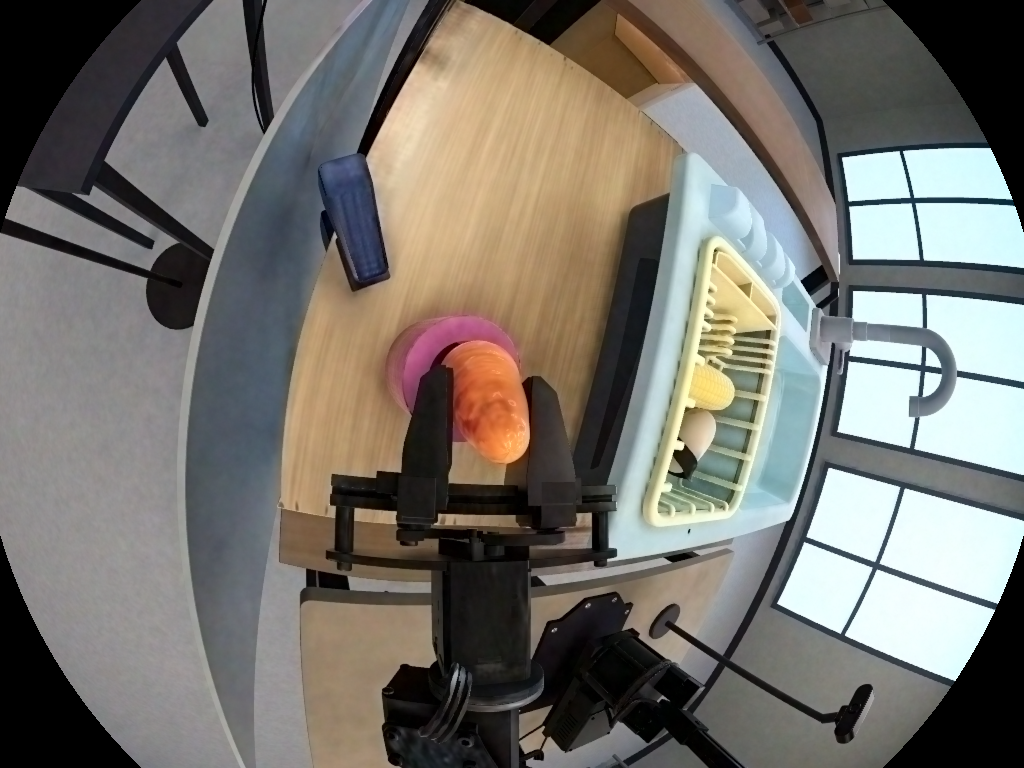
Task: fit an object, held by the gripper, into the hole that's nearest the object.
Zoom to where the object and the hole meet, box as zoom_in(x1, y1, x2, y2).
zoom_in(370, 280, 630, 540)
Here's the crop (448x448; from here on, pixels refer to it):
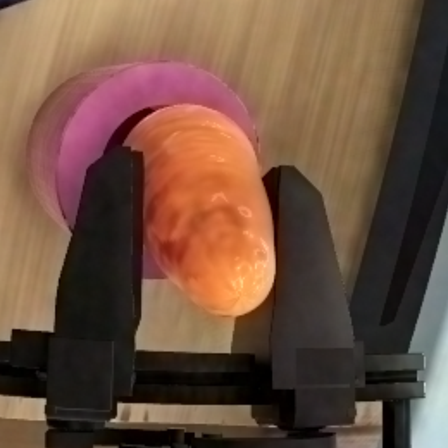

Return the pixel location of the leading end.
[182, 166]

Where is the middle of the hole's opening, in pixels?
[165, 172]

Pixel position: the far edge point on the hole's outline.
[222, 190]

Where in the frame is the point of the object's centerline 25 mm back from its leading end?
[201, 209]

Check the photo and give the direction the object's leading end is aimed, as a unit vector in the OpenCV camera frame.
[-0.24, -0.37, 0.90]

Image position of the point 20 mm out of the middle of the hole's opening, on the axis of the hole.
[194, 182]

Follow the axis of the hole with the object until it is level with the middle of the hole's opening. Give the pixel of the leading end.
[157, 159]

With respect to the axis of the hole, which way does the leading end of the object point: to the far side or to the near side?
Far side

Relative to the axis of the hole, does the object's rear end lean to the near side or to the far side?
Near side

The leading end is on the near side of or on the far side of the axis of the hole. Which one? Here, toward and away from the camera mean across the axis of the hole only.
Near side
